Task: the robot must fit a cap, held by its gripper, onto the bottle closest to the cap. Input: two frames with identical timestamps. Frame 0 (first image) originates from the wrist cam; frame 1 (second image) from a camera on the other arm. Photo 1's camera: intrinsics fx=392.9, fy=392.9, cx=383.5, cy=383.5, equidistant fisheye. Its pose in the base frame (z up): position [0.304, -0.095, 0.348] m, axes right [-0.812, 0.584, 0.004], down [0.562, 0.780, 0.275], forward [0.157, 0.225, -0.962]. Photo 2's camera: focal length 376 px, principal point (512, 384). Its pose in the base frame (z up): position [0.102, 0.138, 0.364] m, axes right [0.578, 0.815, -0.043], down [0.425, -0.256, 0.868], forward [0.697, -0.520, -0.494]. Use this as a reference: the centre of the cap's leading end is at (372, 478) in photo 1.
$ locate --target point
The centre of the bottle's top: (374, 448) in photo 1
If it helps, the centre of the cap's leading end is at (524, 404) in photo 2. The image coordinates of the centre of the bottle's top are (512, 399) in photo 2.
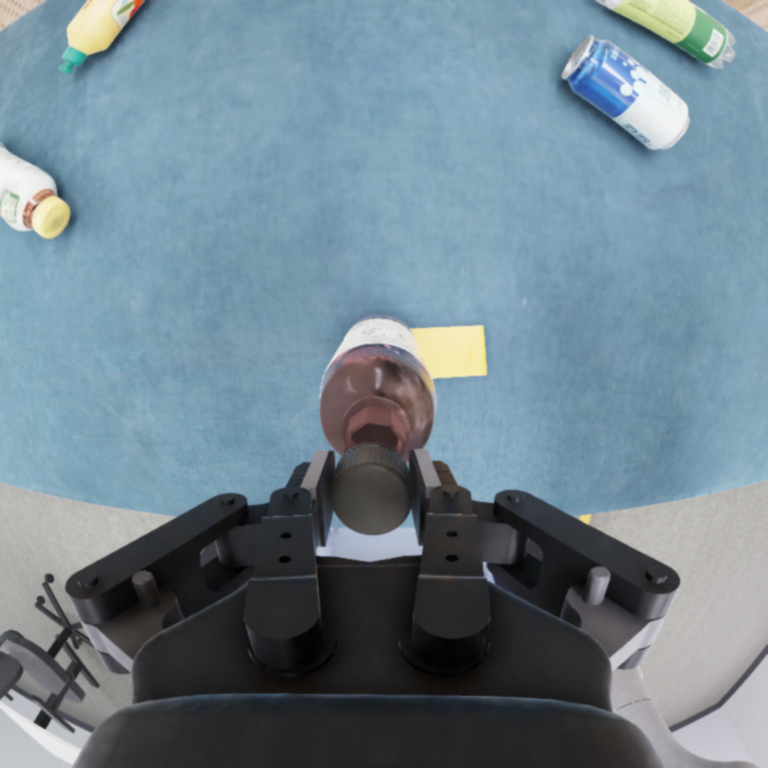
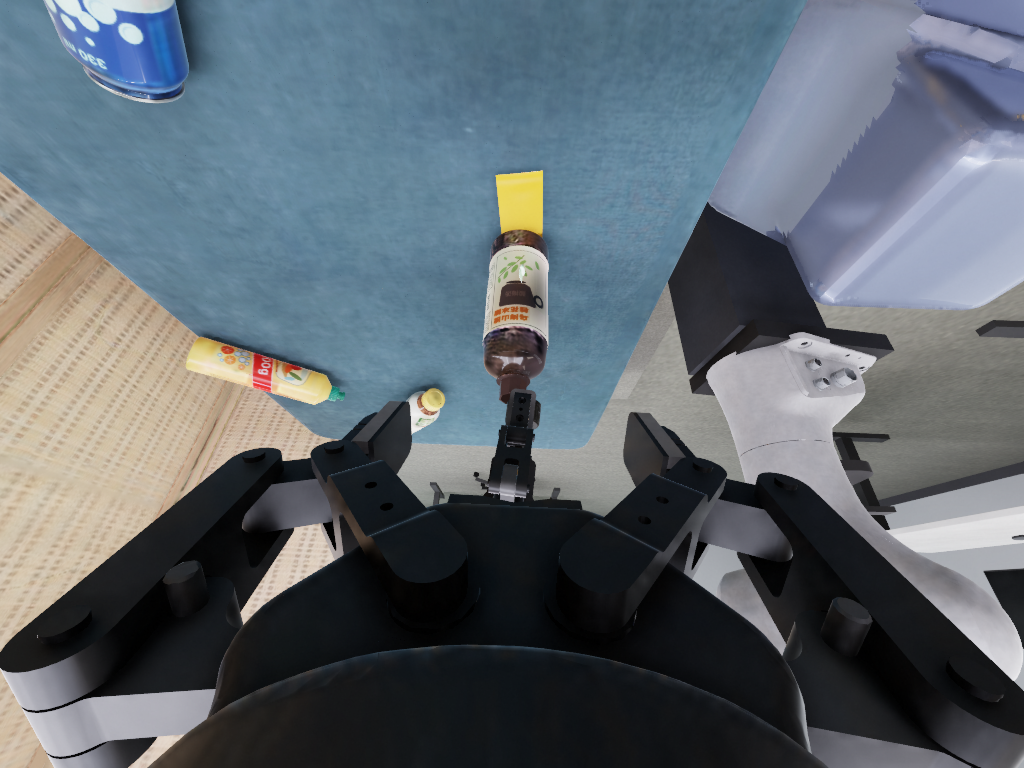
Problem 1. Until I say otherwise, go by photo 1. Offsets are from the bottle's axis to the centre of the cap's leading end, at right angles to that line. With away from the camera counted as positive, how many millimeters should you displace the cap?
-10.8 mm
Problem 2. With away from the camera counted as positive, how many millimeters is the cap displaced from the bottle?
10.8 mm
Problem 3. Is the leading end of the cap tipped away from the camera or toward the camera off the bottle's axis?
away
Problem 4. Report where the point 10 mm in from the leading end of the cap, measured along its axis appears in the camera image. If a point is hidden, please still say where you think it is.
(372, 489)
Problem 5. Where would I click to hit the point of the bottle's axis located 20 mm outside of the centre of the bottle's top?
(373, 472)
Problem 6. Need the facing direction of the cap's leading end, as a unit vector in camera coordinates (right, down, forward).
[-0.02, -0.21, 0.98]
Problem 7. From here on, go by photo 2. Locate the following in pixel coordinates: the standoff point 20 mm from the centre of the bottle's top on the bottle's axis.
(511, 419)
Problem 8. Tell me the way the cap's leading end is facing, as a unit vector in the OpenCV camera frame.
[0.11, -0.86, 0.50]
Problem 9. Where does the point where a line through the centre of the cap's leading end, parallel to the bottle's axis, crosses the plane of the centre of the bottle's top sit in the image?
(524, 399)
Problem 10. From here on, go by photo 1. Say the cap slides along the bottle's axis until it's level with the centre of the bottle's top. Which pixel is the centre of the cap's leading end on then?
(372, 472)
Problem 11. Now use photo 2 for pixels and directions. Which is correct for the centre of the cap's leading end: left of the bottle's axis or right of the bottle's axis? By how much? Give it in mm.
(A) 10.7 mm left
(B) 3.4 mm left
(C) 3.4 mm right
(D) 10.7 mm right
D
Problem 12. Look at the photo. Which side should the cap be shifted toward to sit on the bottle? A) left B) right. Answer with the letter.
A
